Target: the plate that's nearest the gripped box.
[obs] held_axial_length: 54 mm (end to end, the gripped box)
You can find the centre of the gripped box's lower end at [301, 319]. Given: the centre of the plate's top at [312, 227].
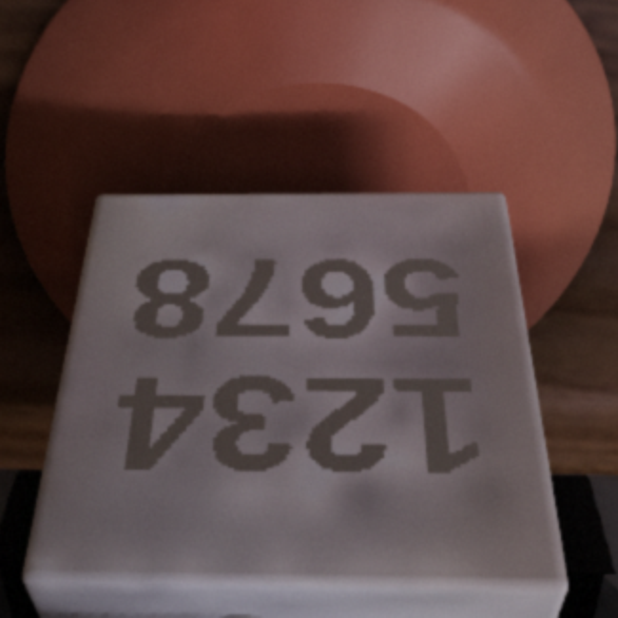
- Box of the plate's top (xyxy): [134, 62, 493, 363]
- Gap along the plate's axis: 18.3 mm
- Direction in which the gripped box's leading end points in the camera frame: [0.04, -0.75, 0.66]
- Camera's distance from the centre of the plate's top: 16.9 cm
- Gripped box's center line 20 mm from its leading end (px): [299, 435]
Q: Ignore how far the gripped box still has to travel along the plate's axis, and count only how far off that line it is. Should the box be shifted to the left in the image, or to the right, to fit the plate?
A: It should be shifted to the right.
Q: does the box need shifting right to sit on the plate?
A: yes
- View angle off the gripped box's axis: 51°
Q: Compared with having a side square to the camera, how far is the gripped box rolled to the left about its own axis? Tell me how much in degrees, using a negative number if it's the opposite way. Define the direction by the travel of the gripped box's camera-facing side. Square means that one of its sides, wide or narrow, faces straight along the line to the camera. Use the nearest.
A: 1
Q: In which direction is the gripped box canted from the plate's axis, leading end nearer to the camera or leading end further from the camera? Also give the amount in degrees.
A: 12° nearer
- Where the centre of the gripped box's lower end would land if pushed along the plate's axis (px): [296, 248]
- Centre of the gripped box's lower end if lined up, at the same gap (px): [318, 297]
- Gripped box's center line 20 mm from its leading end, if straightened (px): [307, 414]
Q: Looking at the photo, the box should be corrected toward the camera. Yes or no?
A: Yes
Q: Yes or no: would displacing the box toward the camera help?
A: Yes
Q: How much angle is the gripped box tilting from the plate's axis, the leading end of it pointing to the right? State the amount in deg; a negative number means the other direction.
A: 4
